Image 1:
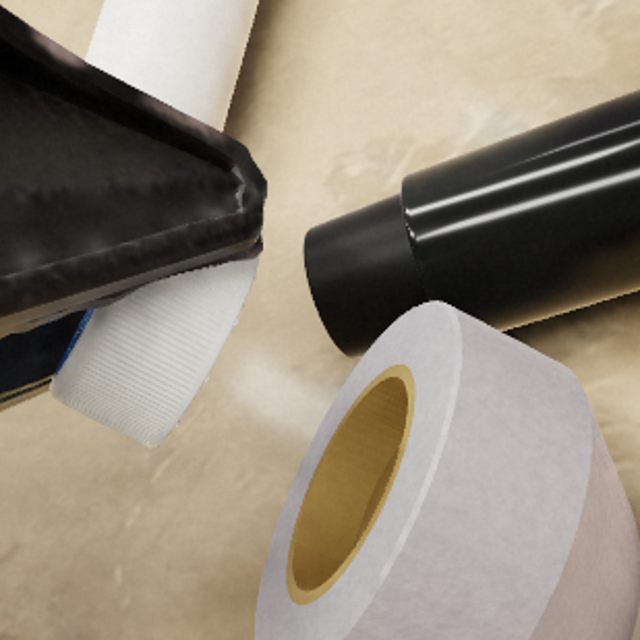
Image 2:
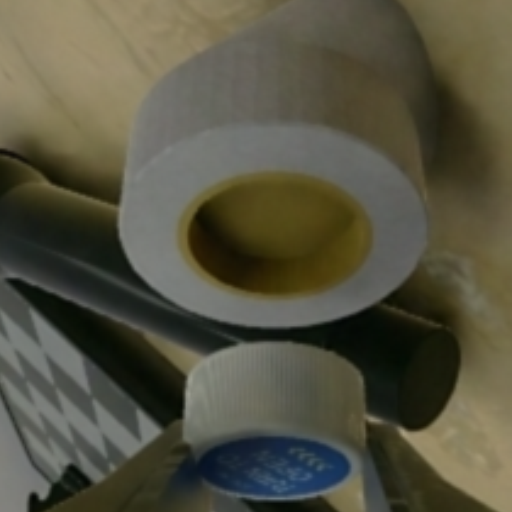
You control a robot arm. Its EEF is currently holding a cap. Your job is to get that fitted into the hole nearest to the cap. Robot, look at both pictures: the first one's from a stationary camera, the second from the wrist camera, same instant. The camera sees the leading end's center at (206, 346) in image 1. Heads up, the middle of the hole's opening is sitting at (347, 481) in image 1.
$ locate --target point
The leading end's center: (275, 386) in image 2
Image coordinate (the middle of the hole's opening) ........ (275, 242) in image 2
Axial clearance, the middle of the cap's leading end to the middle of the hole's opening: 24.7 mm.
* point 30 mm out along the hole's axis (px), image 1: (143, 388)
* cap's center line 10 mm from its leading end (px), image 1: (137, 311)
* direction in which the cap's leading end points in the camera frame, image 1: [0.84, 0.46, 0.30]
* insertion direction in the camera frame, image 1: [0.85, 0.43, 0.30]
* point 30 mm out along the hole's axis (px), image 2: (275, 386)
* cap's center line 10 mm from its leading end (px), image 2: (274, 439)
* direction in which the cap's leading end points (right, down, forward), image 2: [-0.01, -0.85, 0.53]
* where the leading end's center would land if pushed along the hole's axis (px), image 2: (275, 273)
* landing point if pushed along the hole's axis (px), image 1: (366, 422)
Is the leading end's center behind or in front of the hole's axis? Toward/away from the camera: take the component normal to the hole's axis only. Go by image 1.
behind
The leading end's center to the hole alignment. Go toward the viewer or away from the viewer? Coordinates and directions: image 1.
toward
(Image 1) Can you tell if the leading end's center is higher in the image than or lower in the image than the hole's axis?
higher
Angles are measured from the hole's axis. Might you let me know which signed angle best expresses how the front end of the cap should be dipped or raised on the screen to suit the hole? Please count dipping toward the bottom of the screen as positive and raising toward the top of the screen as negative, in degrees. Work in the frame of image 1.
-2°
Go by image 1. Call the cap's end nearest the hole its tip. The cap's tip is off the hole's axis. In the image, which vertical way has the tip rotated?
Down
